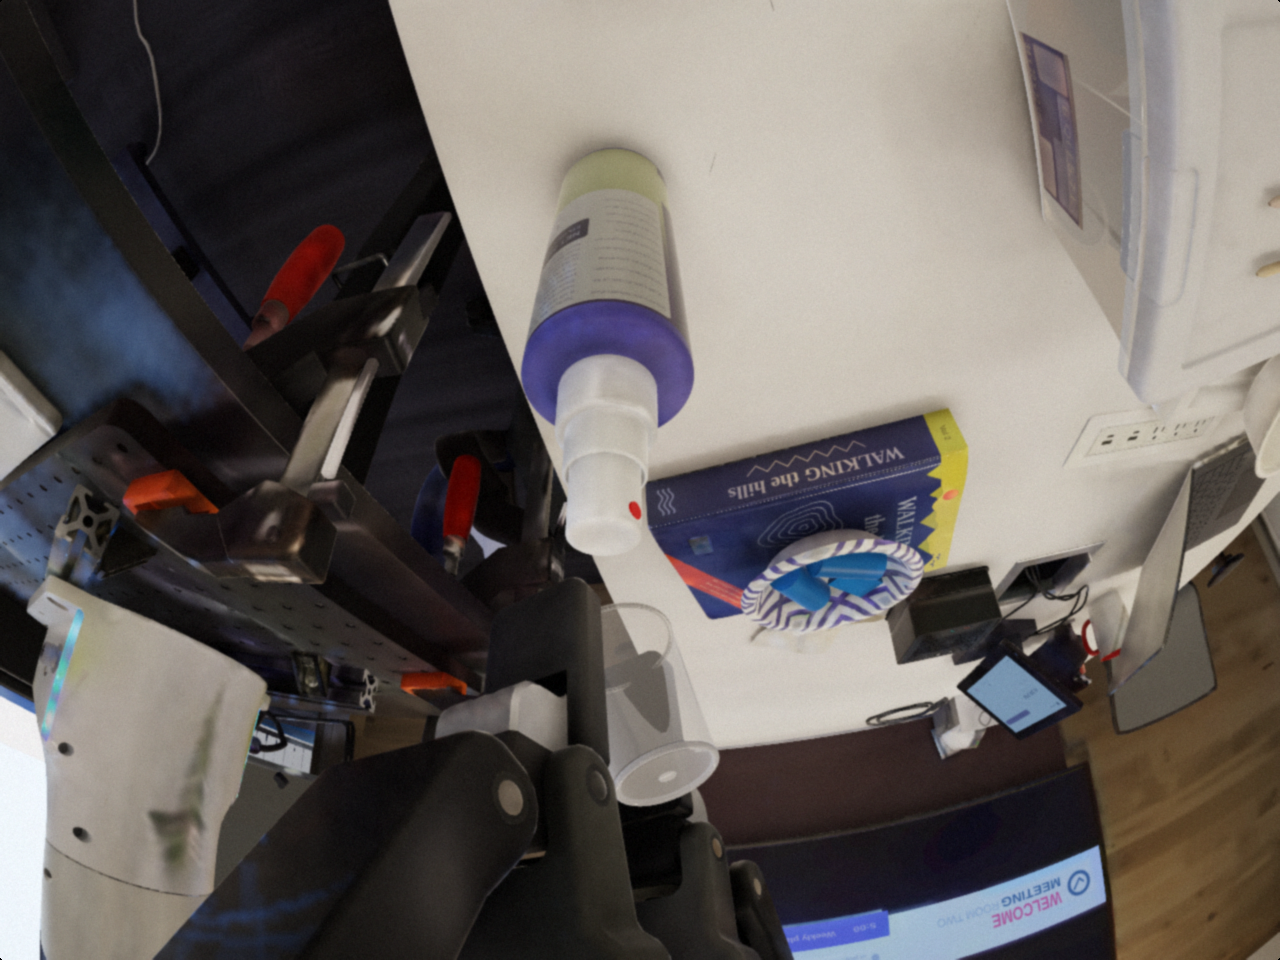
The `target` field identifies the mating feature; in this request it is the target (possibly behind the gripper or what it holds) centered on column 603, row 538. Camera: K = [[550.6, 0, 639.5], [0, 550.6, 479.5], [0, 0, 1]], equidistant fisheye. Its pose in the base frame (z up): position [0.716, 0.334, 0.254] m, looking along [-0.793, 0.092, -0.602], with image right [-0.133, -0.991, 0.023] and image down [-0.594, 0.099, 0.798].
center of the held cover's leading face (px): (612, 649)
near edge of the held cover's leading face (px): (604, 604)
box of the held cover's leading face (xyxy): [549, 601, 672, 691]
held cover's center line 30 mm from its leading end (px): (664, 771)
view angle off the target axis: 59°
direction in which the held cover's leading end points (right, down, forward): [-0.32, -0.47, 0.82]
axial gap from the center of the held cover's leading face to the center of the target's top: 27 mm
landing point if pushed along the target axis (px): (612, 534)
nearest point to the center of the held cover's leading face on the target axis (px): (602, 652)
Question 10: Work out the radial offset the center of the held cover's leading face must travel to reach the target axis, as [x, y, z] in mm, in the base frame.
[-1.4, 2.4, 0.0]
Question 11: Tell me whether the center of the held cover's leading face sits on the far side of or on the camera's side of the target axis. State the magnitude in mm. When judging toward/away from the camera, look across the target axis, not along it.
camera's side, 2 mm
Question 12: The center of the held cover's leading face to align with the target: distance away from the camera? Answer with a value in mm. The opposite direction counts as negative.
2
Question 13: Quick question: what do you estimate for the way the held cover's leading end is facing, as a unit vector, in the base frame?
[-0.33, 0.35, -0.88]
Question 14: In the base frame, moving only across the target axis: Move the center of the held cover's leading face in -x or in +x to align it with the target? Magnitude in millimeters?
-x, 1 mm
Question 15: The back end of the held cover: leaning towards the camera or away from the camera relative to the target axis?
towards
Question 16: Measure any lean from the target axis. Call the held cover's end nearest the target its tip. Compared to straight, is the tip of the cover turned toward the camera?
No
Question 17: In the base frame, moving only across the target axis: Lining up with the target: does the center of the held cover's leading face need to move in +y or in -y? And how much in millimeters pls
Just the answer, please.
+y, 2 mm
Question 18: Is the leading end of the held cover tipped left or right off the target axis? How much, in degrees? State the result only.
left, 16°
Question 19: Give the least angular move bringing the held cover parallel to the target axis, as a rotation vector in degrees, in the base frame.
[-21, -20, 0]
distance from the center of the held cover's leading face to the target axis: 3 mm
